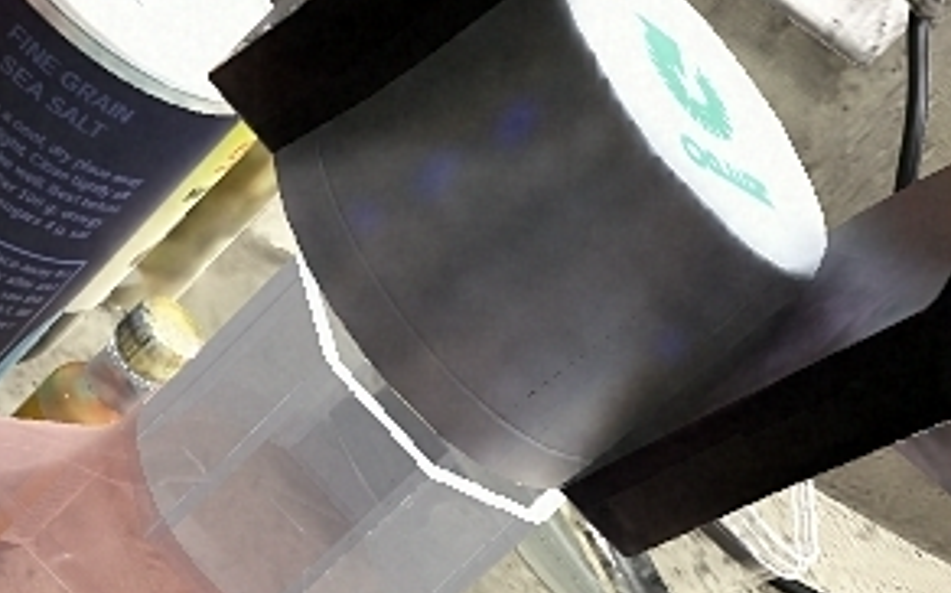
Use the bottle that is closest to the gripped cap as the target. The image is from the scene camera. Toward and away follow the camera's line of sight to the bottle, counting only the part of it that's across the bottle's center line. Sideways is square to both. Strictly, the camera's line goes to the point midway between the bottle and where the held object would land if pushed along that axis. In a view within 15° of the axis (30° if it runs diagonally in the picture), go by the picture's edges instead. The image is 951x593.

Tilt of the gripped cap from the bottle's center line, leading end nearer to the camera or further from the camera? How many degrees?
2 deg nearer
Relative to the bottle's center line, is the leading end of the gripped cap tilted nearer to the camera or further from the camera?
Nearer
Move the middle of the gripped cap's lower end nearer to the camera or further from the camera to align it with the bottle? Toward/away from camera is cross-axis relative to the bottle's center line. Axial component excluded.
Further
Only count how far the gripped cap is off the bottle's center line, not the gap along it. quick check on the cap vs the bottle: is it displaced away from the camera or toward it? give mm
toward the camera, 2 mm
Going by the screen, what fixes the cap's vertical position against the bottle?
Bring it lower
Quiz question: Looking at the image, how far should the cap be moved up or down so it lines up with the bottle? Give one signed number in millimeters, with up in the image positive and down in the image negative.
-4 mm
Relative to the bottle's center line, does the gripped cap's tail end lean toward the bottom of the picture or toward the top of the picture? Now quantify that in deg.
6 deg down
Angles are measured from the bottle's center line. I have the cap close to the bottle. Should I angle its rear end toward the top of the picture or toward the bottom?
Top
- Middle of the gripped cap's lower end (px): [434, 292]
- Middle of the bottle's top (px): [443, 370]
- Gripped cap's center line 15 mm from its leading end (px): [598, 169]
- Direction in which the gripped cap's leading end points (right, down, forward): [-0.73, 0.54, 0.42]
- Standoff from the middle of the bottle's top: 5 mm
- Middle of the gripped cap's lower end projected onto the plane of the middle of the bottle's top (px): [391, 334]
